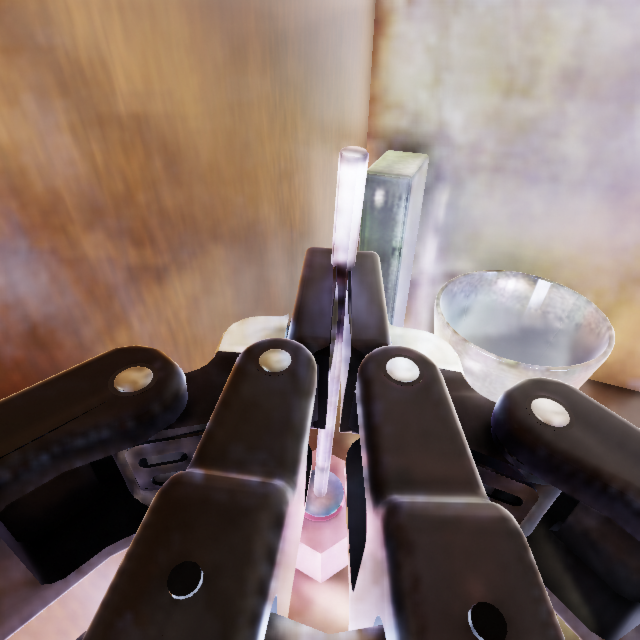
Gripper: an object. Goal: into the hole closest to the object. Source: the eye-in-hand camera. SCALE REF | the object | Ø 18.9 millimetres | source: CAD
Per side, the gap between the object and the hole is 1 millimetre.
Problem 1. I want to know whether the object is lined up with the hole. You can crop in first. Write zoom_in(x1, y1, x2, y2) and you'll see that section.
zoom_in(210, 320, 450, 560)
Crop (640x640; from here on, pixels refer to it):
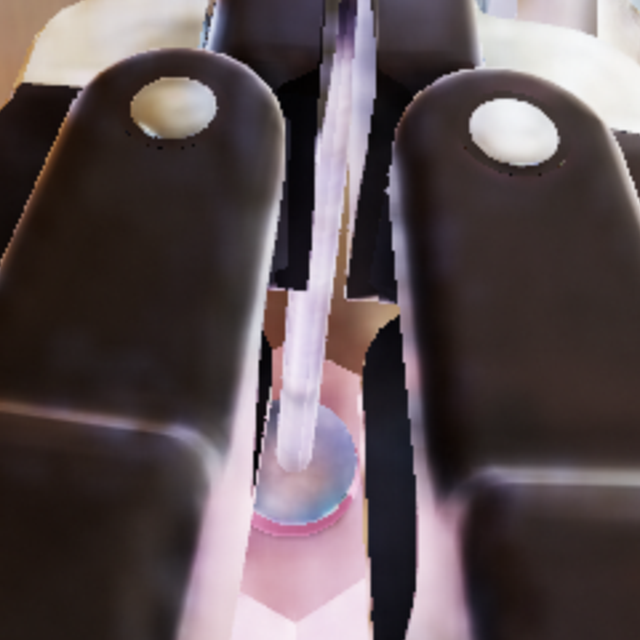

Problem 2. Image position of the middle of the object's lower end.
(293, 461)

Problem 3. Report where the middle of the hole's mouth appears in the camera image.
(291, 467)

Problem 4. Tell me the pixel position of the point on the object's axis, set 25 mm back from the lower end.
(301, 380)

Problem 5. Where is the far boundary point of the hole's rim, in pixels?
(290, 405)

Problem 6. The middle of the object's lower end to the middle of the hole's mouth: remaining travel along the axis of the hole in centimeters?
0.21 cm

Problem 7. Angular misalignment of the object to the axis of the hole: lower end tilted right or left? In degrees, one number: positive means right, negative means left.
-3

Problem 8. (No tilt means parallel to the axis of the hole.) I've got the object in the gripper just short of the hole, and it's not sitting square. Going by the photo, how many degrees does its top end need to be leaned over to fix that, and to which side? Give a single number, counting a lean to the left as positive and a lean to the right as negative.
3°

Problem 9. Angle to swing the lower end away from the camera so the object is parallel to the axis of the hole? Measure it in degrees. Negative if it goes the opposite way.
-5

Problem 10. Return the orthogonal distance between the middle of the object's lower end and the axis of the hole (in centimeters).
0.03
